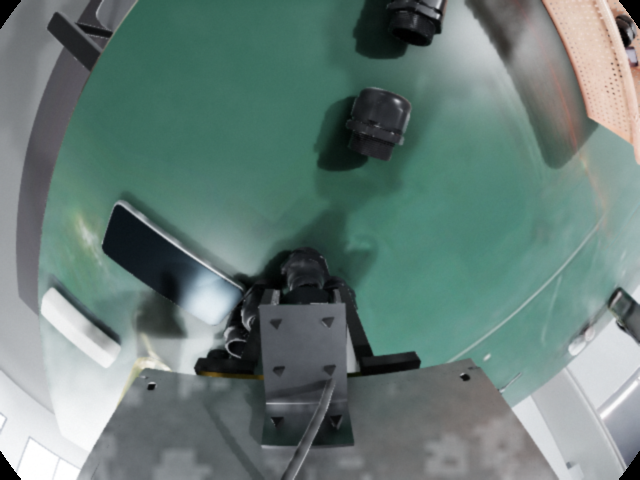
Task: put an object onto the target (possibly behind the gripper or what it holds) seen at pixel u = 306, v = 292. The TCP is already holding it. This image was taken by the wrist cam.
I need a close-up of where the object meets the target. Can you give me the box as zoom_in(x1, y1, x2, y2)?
zoom_in(270, 250, 370, 350)
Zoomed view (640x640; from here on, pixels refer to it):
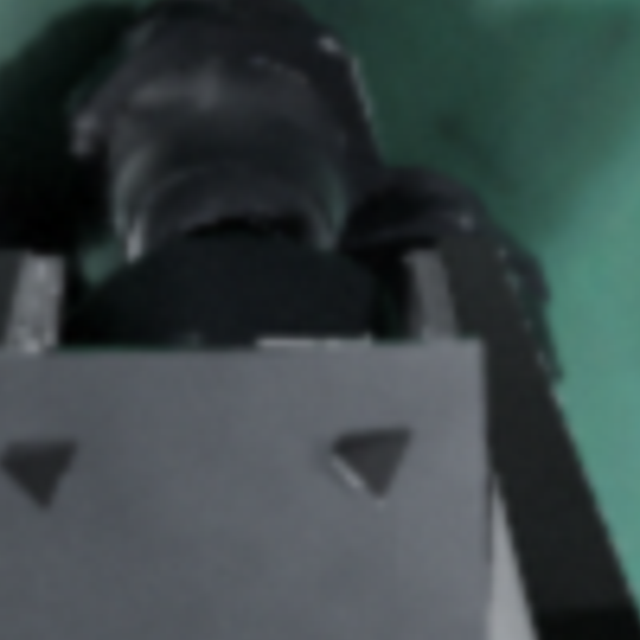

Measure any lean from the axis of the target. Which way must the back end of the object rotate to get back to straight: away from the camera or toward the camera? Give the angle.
Toward the camera, 6°

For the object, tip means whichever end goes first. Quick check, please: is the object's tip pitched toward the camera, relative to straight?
Yes

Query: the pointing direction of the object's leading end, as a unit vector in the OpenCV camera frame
[-0.07, -0.57, 0.82]

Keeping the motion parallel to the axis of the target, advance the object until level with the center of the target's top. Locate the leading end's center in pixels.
(229, 238)

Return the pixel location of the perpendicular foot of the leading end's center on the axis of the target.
(235, 382)

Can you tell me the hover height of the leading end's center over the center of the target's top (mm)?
20.1 mm

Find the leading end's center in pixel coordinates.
(233, 348)

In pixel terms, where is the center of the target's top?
(231, 271)

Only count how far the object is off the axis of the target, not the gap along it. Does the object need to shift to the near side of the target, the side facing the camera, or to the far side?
far

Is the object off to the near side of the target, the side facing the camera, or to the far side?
near
